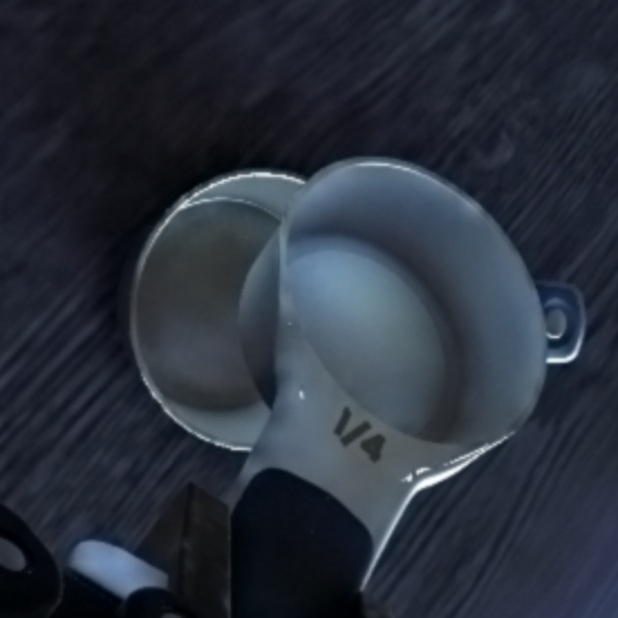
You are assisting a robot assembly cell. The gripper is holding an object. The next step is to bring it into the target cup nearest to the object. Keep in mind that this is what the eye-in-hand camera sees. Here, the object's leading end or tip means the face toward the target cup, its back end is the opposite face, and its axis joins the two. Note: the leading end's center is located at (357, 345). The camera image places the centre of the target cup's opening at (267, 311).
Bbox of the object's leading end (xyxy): [235, 230, 462, 474]
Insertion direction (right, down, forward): [-0.48, -0.06, 0.88]
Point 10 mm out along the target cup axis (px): (286, 313)
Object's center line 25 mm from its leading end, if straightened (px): (427, 358)
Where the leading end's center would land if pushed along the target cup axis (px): (297, 334)
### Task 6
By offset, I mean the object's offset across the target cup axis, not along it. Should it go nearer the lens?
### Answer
Yes
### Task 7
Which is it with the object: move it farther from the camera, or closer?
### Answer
Move it closer to the camera, 8.8 mm.
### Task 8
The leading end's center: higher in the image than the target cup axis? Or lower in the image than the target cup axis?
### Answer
Lower
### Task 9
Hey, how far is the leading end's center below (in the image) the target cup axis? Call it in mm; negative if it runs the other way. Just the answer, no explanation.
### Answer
4.4
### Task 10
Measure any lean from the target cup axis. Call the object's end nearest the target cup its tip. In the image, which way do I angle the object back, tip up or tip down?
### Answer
Tip up
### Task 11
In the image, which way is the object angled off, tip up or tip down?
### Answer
Tip down
